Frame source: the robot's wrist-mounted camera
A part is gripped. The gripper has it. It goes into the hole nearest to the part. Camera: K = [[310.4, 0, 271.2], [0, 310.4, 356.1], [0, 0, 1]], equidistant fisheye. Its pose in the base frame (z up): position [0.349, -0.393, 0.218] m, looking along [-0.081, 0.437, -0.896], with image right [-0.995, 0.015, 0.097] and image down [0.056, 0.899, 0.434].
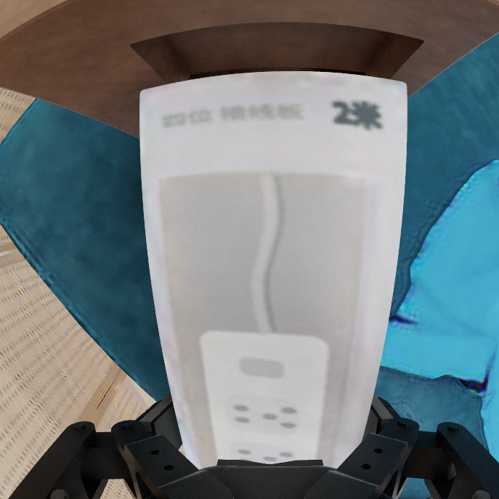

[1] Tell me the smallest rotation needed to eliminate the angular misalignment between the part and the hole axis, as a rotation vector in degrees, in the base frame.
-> [4, 0, 1]
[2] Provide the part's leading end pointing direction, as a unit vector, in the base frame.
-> [-0.02, -1.00, 0.07]
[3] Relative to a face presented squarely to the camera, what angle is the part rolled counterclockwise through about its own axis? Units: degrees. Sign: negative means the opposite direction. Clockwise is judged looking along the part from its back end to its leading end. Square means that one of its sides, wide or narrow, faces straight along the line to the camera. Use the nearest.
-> 6
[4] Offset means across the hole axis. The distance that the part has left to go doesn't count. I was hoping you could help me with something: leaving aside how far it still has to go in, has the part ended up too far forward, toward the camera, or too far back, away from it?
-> back
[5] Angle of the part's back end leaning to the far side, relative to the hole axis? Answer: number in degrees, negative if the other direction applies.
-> 4
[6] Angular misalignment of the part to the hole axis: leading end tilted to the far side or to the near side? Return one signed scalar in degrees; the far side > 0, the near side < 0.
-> -4
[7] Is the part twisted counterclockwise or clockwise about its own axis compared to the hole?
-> counterclockwise
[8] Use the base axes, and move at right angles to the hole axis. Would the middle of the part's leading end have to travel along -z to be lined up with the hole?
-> no
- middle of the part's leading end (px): x=277, y=99
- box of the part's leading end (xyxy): [138, 80, 407, 123]
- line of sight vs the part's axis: 73°
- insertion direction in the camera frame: [-0.02, -0.90, -0.44]
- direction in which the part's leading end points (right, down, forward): [0.01, -0.87, -0.50]
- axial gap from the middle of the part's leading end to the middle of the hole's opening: 11.1 mm
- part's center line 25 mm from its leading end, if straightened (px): x=278, y=159
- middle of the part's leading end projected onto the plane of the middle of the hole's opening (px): x=277, y=75
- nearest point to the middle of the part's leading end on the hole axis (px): x=278, y=95
